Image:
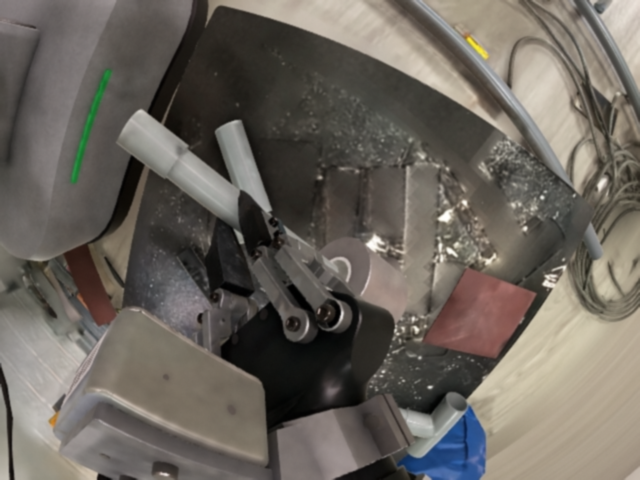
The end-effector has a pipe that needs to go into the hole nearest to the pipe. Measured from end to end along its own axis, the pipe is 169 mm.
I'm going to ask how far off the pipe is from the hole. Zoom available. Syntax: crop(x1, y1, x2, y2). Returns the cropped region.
crop(290, 240, 390, 340)
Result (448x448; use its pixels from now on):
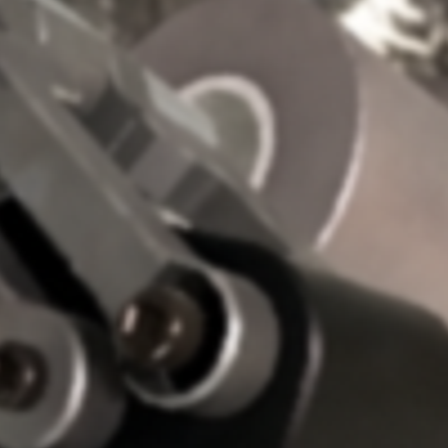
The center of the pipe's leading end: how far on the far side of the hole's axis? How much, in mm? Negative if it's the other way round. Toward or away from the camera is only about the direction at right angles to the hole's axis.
0.2
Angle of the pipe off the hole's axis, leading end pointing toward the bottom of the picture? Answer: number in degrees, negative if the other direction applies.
4
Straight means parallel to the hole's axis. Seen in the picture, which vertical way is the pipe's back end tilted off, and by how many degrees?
Up, 4°
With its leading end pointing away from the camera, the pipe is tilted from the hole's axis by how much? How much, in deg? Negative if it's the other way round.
-9
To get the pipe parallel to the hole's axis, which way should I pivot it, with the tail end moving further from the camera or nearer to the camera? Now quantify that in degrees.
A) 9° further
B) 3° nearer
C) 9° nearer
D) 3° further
C
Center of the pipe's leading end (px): (167, 168)
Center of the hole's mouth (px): (193, 162)
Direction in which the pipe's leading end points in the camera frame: [0.70, 0.56, 0.45]
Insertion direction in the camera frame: [0.66, 0.46, 0.59]
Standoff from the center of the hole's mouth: 3.9 mm
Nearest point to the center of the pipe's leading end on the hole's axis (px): (178, 153)
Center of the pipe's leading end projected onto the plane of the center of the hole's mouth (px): (183, 178)
